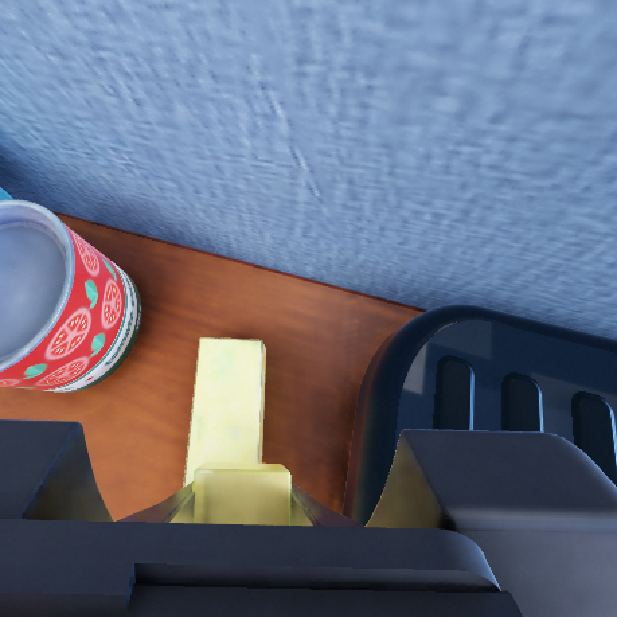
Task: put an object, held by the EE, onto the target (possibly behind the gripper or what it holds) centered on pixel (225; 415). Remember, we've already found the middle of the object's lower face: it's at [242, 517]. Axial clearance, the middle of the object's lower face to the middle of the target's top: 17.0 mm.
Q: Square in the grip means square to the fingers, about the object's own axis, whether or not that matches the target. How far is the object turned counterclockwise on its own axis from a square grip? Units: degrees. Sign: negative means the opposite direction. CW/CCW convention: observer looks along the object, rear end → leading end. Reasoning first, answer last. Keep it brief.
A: Across its leading end, its midline runs from [199, 517] to [284, 517]
Square in the fingers, that would run from [199, 516] to [284, 518]
So it's rolled about 1° counterclockwise
Answer: 1
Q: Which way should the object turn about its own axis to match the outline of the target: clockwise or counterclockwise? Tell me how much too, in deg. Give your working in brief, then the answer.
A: Across its leading end, its midline runs from [199, 517] to [284, 517]
Matched to the target, that would run from [200, 514] to [284, 520]
So it's rolled about 3° counterclockwise
Answer: clockwise, 3 degrees
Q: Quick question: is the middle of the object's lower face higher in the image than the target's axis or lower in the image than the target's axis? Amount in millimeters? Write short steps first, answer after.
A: Leading end at [242, 517], target at [225, 415]
Gap along the axis ≈ 17.0 mm
Pushed straight on, it lands at [246, 506]
Its miss has a component of 89.8 px down in the image
Scale that way ≈ 3.05 px/mm
Offset = 89.8 / 3.05 = 29.4 mm
Answer: lower, 29.4 mm
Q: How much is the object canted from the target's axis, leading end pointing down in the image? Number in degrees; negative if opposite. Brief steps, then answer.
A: Leading end at [242, 517]
10 mm back along its center line: [241, 523]
If it were straight, that would be at [238, 525]
The difference has a component of 2.1 px up in the image
At about 4.04 px/mm, that's 2.1 / 4.04 = 0.5 mm
Its rear end leans asin(0.5 / 10) = 3° that way, so its leading end points down in the image
Answer: 3
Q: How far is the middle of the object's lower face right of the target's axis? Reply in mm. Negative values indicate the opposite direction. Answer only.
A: 9.4
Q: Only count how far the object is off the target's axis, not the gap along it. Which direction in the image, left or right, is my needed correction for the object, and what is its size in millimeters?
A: Left, 9.4 mm
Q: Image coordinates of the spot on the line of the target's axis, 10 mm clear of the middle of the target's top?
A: [221, 416]
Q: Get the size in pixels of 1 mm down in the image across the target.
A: 2.8
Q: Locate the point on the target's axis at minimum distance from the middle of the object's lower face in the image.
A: [218, 417]
